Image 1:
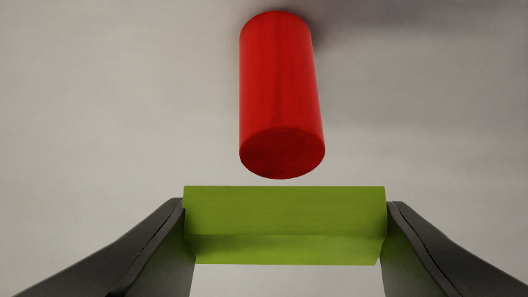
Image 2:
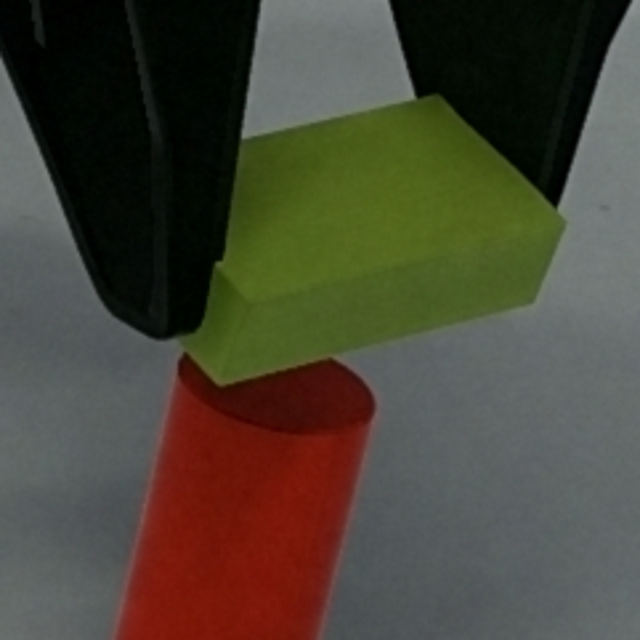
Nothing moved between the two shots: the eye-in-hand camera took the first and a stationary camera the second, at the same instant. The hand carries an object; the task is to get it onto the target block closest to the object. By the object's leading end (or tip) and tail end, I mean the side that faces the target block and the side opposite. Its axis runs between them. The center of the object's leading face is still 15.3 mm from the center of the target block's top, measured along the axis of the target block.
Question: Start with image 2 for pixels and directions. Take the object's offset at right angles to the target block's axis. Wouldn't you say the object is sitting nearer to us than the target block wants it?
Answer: Yes
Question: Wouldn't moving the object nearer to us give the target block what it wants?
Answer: No
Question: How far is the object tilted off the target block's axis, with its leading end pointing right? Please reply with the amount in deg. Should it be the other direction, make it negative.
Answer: -6.3
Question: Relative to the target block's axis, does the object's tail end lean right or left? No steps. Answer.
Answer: right
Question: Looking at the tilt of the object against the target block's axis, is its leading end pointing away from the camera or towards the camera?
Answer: away
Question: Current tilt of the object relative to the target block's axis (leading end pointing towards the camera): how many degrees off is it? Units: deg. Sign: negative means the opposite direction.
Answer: -10.7
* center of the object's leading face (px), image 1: (284, 204)
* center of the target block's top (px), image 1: (282, 154)
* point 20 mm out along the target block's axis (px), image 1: (286, 214)
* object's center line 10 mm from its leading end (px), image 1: (283, 240)
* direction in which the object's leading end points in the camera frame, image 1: [0.02, -0.89, 0.46]
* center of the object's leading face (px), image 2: (316, 278)
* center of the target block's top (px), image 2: (277, 382)
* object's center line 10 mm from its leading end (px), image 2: (341, 213)
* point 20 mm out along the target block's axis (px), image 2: (313, 234)
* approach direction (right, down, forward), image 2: [-0.23, 0.89, 0.40]
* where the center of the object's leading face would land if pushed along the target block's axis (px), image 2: (288, 392)
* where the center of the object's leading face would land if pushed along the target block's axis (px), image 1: (281, 160)
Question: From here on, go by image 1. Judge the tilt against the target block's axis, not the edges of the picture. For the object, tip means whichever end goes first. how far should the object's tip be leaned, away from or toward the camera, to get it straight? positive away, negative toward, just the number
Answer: +11.8°
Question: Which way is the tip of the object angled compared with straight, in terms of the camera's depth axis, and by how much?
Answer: Toward the camera, 11.8°
